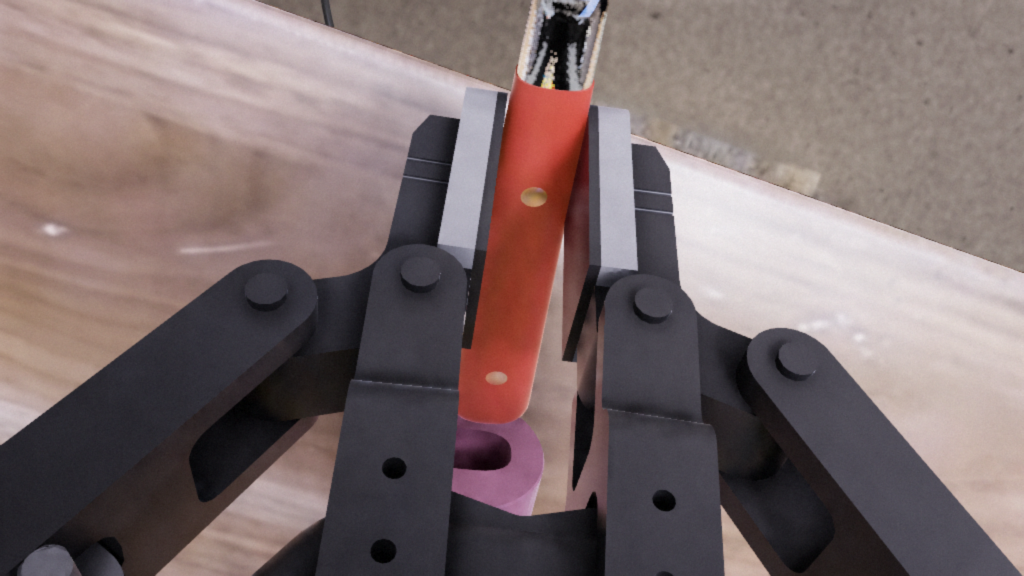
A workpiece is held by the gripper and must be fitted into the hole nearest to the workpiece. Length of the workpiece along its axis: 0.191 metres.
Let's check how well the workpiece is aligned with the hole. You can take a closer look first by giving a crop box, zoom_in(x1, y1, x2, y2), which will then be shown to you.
zoom_in(290, 140, 710, 560)
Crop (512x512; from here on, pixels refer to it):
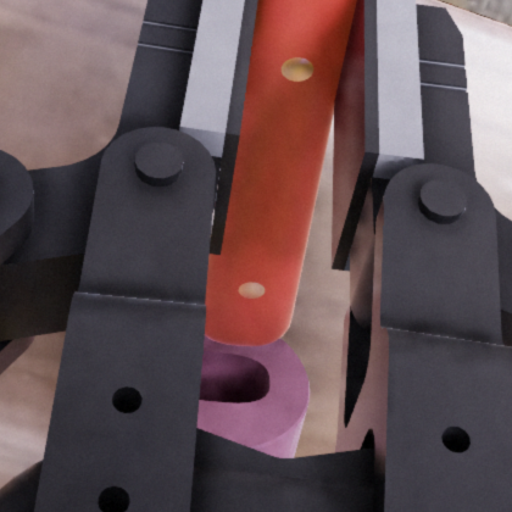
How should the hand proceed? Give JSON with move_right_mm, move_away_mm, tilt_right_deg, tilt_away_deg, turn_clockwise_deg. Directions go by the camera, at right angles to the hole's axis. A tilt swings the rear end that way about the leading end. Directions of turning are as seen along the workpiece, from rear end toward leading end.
{"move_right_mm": -2.0, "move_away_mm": -5.3, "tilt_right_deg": 0, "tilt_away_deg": 11, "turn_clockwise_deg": 0}
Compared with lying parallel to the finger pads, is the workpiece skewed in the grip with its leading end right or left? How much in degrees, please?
1° left
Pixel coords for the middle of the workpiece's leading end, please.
x=238, y=332
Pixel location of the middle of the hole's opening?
x=217, y=376
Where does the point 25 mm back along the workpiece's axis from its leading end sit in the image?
x=257, y=243
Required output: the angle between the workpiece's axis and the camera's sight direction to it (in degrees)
36
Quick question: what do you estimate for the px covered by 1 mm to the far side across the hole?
4.0
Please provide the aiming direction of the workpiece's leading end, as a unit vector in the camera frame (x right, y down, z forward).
[-0.14, 0.68, 0.72]
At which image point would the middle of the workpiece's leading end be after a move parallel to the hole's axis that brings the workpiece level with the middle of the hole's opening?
x=232, y=358
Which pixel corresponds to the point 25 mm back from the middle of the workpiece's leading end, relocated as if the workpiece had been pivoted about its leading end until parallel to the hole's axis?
x=261, y=223
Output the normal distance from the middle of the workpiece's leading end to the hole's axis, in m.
0.0057
